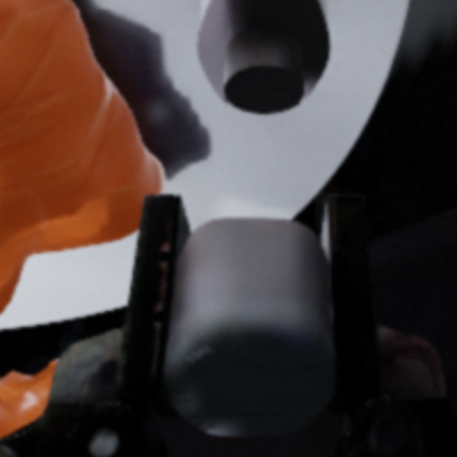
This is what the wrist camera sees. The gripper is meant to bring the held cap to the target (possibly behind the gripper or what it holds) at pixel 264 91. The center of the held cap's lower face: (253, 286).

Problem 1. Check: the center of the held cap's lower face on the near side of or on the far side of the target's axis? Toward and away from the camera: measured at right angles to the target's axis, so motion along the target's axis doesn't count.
Far side
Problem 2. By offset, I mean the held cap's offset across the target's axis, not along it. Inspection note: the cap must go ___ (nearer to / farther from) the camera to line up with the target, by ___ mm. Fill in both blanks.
Nearer to, 8.7 mm
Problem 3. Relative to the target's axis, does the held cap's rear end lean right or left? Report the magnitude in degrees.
1° left
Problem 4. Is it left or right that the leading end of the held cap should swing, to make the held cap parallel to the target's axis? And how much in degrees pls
1° left
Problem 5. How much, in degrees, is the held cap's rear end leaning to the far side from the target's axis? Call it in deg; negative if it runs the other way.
-10
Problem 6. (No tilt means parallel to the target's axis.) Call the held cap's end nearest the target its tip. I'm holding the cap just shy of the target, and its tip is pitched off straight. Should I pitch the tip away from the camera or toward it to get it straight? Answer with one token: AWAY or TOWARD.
TOWARD
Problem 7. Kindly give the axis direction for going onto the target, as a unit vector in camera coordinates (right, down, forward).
[-0.03, -0.82, 0.57]
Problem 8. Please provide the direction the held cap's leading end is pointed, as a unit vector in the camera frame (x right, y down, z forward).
[-0.02, -0.71, 0.70]
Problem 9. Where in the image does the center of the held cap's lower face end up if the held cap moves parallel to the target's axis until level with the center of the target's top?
(255, 114)
